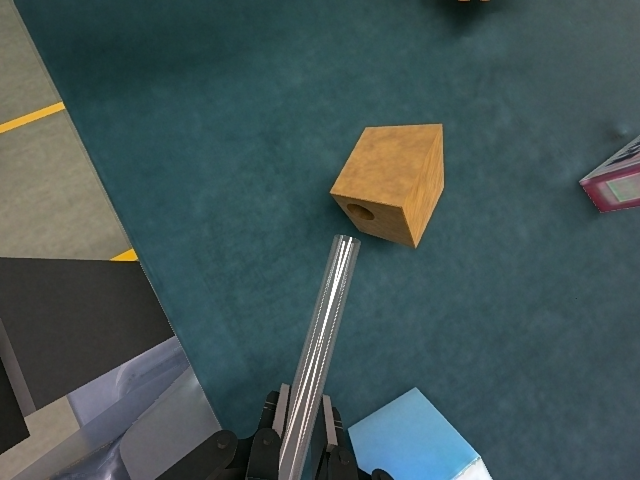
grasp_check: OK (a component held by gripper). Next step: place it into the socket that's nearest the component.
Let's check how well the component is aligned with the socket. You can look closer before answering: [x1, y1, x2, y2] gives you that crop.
[260, 130, 430, 300]
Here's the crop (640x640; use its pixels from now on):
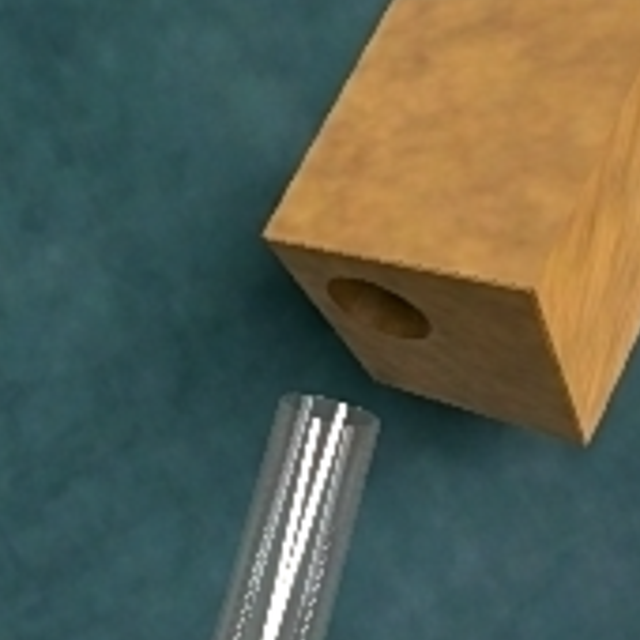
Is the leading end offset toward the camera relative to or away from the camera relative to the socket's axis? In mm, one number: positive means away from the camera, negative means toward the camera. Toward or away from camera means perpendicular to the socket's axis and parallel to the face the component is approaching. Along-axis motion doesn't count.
-2.5
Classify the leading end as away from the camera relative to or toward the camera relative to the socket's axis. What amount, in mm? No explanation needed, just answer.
2.5 mm toward
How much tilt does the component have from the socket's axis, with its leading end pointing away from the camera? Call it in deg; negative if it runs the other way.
+0.9
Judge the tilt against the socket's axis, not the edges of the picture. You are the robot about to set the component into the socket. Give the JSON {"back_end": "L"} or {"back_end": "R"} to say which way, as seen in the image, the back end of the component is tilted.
{"back_end": "R"}
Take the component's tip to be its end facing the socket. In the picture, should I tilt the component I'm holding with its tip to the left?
No
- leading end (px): (330, 410)
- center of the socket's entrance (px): (377, 309)
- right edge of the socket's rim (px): (430, 335)
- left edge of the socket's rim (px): (326, 284)
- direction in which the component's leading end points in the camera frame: [0.28, -0.94, 0.18]
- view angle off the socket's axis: 69.5°
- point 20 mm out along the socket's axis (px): (333, 394)
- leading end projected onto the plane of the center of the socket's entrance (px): (383, 307)
